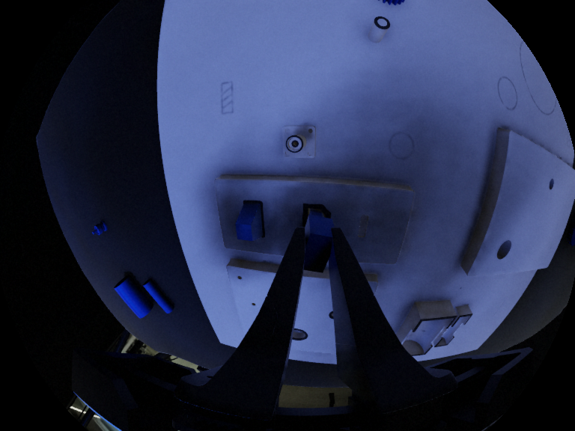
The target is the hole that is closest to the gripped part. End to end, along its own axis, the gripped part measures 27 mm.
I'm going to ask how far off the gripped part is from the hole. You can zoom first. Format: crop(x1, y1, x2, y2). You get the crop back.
crop(260, 180, 360, 280)
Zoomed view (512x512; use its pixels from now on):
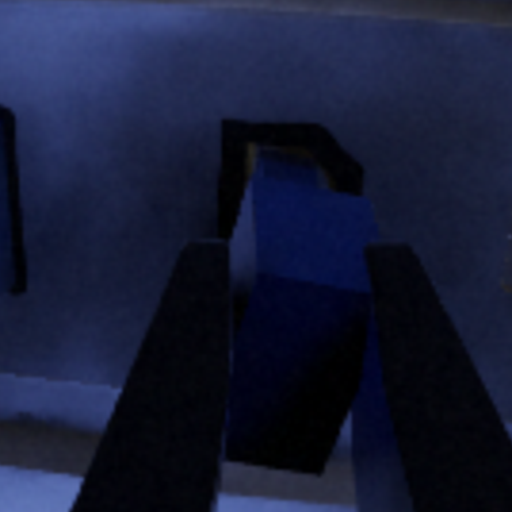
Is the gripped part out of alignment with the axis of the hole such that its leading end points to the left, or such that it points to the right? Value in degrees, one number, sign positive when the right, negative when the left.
-8
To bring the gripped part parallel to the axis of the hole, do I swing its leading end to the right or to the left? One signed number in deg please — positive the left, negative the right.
-8
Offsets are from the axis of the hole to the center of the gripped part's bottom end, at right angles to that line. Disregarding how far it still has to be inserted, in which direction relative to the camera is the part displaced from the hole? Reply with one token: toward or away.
toward
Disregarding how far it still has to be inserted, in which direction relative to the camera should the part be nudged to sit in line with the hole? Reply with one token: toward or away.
away
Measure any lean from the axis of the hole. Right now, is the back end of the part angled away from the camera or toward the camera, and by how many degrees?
Away from the camera, 3 degrees
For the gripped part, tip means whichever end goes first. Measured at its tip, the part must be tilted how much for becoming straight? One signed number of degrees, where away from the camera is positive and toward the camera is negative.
+3°
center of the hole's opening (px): (285, 225)
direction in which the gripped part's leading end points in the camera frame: [0.05, -0.49, 0.87]
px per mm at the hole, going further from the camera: 8.0
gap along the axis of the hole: 2.7 mm
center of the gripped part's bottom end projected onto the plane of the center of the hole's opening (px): (277, 211)
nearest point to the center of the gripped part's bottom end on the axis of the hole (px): (283, 236)
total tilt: 9°
